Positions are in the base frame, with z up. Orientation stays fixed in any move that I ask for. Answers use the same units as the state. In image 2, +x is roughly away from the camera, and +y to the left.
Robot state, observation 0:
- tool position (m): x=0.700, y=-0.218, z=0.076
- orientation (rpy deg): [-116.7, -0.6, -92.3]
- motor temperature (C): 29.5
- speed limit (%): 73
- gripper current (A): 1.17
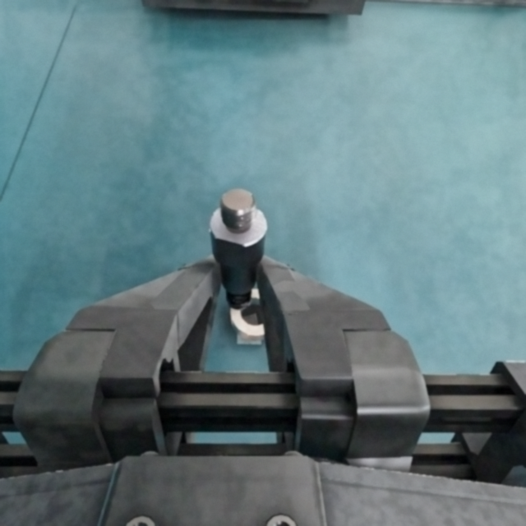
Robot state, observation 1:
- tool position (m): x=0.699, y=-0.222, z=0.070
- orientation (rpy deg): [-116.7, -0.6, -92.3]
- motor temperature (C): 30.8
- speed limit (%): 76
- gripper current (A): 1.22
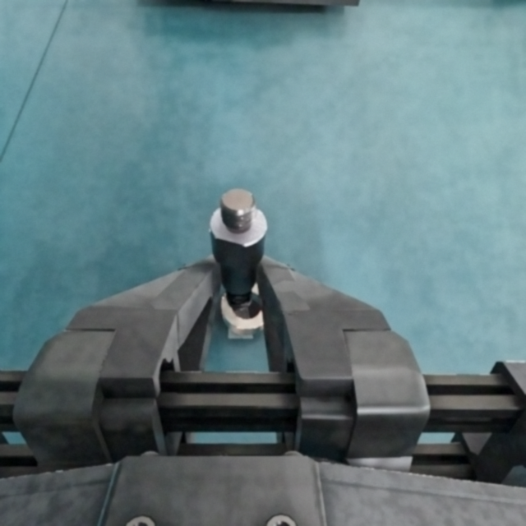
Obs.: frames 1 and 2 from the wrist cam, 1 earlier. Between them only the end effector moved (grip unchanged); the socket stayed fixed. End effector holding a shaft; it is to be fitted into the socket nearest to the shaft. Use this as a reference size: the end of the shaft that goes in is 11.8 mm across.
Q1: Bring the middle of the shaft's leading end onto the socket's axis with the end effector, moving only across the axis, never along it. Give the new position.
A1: x=0.701, y=-0.226, z=0.070
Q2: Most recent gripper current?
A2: 1.22 A
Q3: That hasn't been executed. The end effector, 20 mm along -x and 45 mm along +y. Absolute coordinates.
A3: x=0.679, y=-0.177, z=0.070
